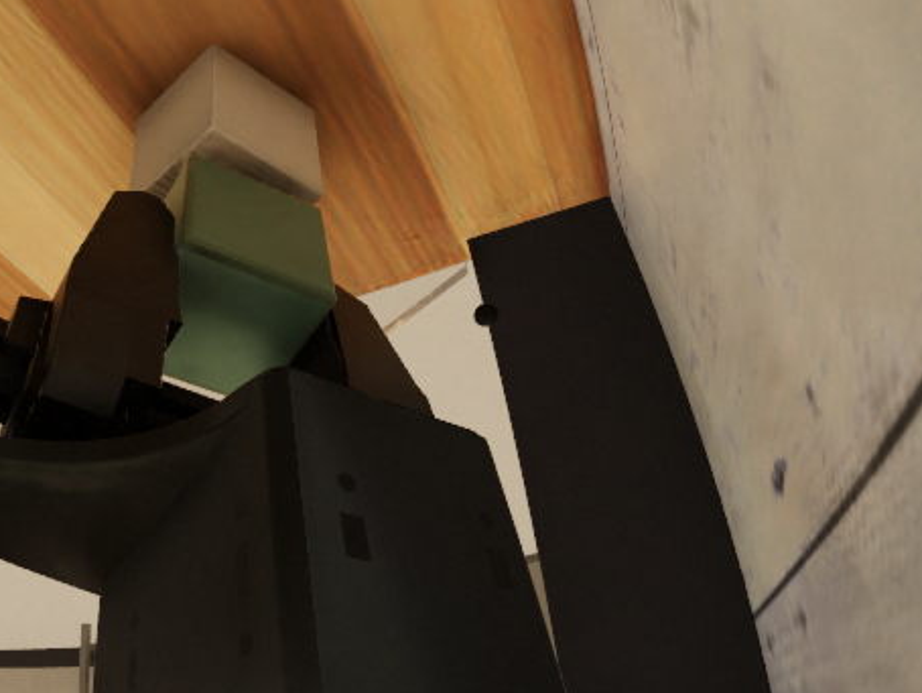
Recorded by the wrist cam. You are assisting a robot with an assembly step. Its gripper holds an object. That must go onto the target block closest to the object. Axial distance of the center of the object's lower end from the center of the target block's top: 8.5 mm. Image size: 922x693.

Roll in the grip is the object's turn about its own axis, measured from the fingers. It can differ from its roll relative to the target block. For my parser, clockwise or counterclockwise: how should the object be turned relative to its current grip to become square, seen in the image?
clockwise

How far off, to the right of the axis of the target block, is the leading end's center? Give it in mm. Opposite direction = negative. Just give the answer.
0.1

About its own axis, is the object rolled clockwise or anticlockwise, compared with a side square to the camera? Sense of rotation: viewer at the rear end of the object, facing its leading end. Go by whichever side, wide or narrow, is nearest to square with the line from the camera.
clockwise

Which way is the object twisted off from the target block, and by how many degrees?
Counterclockwise, 13°

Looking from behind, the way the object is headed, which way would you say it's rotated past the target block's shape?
Counterclockwise.

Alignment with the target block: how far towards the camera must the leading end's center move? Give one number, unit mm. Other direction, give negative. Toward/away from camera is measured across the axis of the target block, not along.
0.4

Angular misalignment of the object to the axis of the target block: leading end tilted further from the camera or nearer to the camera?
further

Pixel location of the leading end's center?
[224, 236]

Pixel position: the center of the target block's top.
[224, 203]

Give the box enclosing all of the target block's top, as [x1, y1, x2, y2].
[124, 127, 326, 267]

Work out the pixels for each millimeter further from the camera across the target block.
3.3

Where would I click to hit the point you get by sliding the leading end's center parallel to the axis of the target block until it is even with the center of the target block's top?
[224, 205]
